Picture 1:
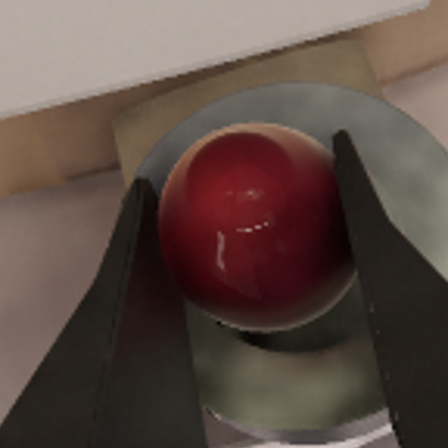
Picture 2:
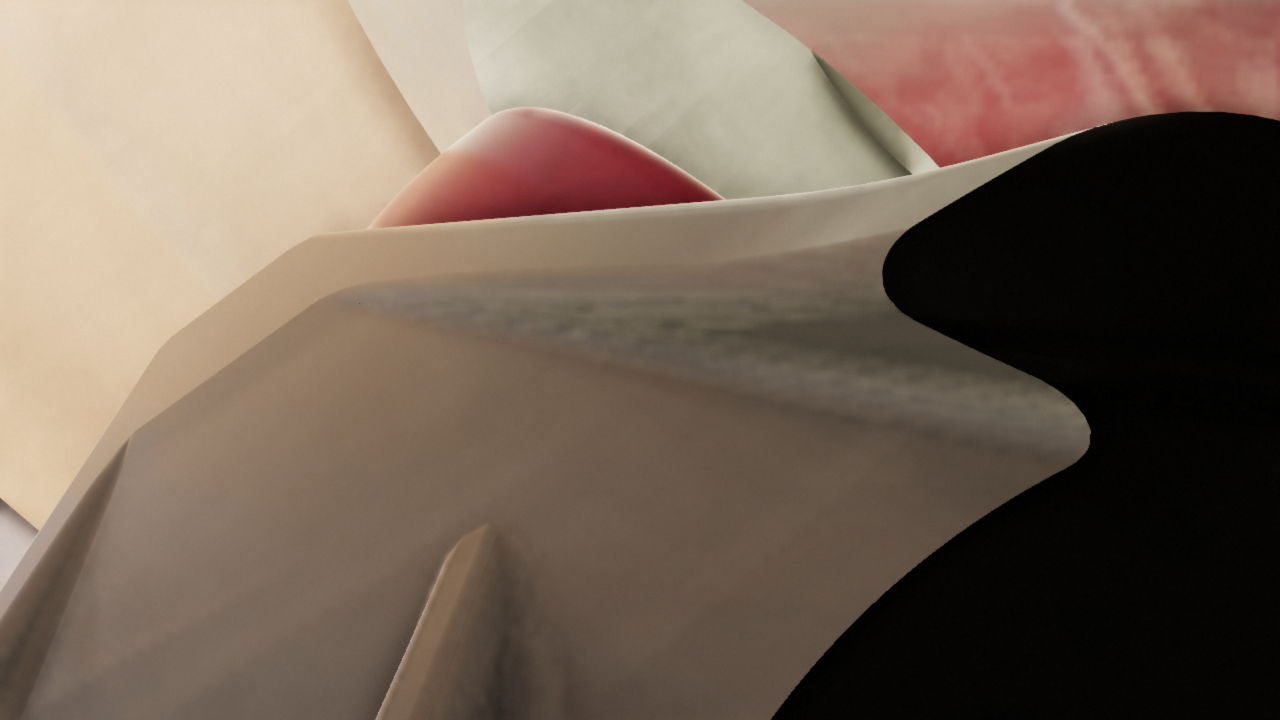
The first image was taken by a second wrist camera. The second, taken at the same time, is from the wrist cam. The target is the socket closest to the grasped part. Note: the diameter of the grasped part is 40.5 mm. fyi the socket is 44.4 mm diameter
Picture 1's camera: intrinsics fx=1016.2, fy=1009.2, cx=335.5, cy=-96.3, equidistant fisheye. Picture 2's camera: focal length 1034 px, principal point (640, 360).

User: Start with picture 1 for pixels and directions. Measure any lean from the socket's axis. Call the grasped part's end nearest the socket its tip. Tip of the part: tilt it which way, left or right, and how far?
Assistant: 2° to the left
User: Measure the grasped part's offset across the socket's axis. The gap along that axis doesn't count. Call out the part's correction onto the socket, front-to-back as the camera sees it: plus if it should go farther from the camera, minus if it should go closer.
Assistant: -3.3 mm
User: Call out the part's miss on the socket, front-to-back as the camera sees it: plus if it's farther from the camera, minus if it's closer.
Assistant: +3.3 mm
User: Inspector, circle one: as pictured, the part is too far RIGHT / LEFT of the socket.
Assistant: Left
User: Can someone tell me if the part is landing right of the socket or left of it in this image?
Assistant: It's landing left of it.
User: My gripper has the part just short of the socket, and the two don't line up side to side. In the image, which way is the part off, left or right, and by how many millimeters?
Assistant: Left, 4.8 mm
